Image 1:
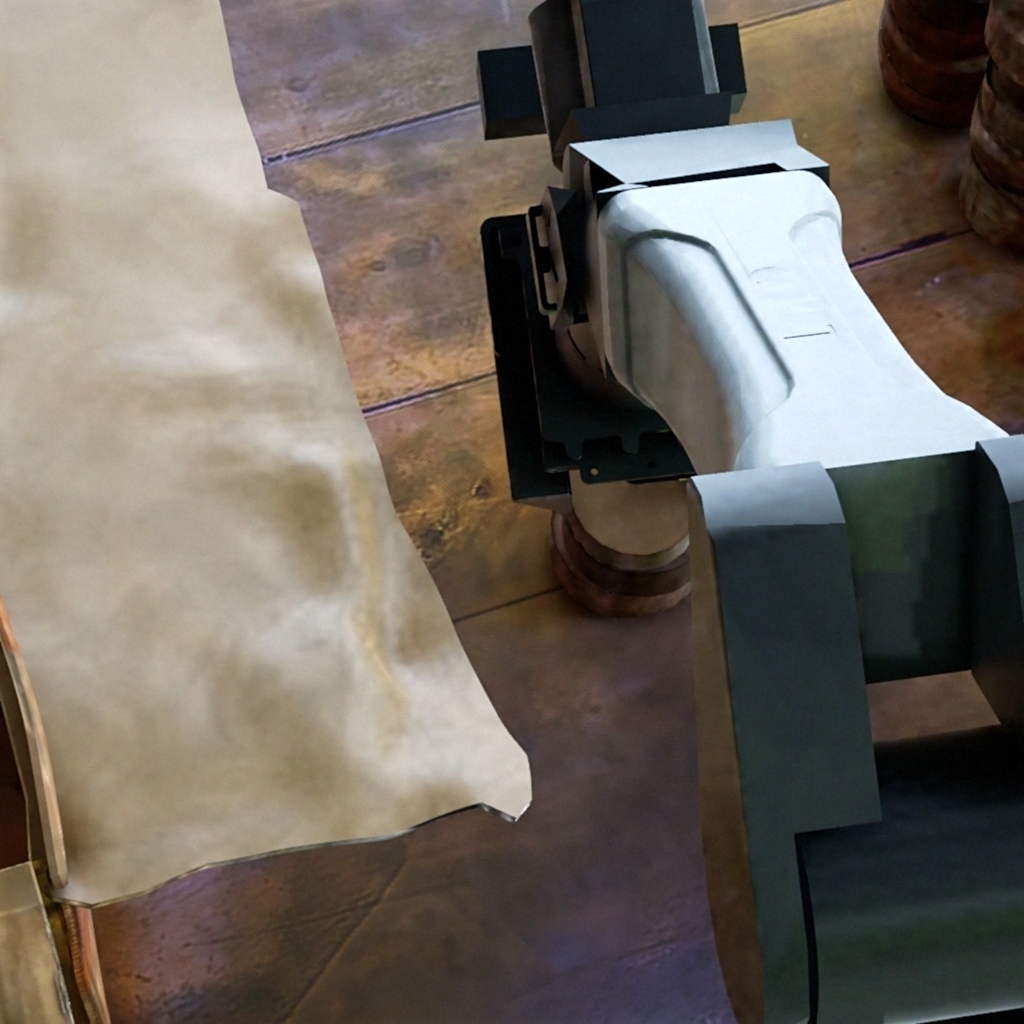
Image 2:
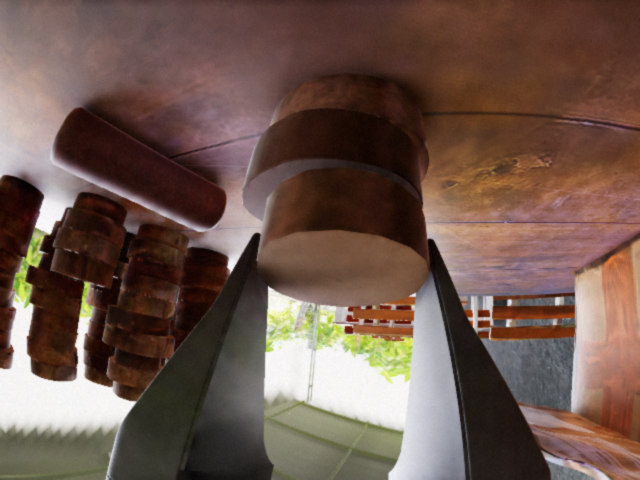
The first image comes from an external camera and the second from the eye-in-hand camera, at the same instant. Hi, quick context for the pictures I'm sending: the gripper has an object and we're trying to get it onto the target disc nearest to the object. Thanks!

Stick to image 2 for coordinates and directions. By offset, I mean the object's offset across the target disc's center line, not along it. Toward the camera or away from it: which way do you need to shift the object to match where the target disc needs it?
Away

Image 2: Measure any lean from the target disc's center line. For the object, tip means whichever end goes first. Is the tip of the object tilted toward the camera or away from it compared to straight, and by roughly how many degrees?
Away from the camera, 10.4°

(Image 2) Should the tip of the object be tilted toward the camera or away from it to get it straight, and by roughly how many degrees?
Toward the camera, 10.4°

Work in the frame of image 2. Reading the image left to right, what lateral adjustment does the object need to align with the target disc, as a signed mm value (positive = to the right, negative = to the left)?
-3.4 mm
